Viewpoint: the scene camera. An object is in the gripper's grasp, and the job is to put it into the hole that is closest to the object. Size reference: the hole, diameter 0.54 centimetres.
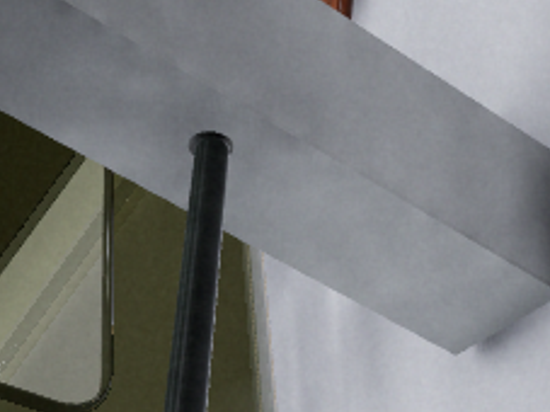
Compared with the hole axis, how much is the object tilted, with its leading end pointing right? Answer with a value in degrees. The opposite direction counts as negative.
1
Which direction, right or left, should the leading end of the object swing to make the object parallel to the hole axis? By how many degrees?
left, 1 deg
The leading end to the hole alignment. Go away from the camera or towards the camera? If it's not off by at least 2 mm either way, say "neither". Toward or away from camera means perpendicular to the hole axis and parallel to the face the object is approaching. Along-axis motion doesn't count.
away
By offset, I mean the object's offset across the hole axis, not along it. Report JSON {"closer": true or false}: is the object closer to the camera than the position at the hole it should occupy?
{"closer": true}
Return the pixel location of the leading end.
(213, 142)
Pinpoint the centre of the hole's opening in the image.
(210, 146)
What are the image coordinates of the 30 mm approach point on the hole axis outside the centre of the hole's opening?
(192, 364)
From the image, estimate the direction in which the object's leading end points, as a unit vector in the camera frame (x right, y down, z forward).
[0.02, -0.73, 0.68]
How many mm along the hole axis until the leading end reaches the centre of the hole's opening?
3.6 mm
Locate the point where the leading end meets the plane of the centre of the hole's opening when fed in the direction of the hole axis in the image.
(215, 118)
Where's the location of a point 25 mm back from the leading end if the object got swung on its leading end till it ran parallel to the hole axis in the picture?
(198, 326)
